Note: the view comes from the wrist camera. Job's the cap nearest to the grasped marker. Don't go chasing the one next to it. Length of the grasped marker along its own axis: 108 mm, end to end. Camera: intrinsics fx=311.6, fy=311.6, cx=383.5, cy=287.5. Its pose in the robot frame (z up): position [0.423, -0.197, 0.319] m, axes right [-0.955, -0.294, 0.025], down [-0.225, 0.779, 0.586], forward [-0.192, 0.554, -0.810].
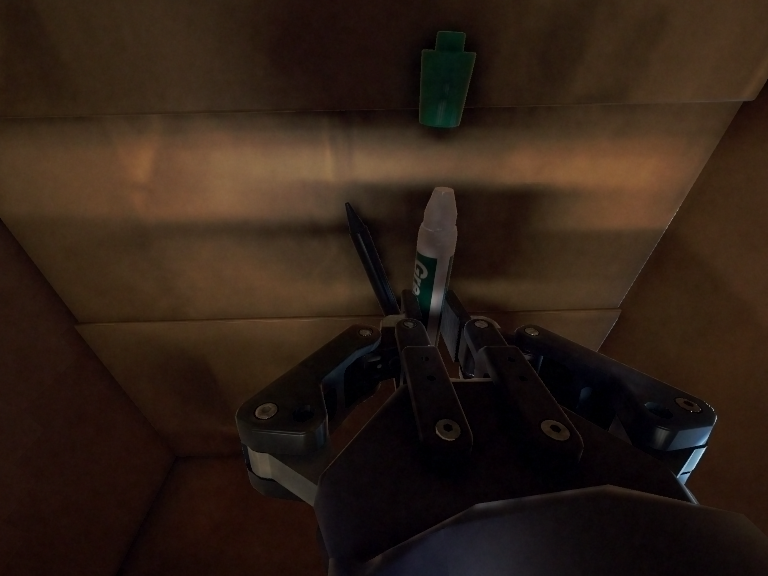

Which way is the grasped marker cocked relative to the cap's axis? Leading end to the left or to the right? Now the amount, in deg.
1 degree left
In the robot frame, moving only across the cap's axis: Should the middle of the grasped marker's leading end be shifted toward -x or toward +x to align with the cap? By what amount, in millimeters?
4.6 mm +x
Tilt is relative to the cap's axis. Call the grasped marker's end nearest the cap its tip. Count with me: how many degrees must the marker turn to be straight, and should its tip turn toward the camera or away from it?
6 degrees, toward the camera.
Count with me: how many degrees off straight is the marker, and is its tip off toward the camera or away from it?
6 degrees, away from the camera.
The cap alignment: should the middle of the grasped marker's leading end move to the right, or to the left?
left
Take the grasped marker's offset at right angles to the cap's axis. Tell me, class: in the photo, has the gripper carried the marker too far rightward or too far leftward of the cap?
It has carried it too far rightward.
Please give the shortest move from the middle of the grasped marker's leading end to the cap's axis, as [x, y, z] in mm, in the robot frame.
[4.6, 0.8, -8.0]
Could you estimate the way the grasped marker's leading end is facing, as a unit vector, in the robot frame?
[0.25, -0.97, -0.06]
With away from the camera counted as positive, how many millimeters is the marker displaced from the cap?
-6.9 mm
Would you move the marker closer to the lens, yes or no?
No
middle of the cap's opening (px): (439, 123)
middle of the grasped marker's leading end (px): (444, 189)
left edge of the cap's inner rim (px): (420, 121)
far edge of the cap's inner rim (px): (439, 119)
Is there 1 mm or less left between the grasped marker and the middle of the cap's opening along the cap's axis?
no
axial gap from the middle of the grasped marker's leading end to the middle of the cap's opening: 23.8 mm
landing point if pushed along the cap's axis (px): (454, 127)
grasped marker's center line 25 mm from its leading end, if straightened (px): (435, 240)
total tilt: 6 degrees
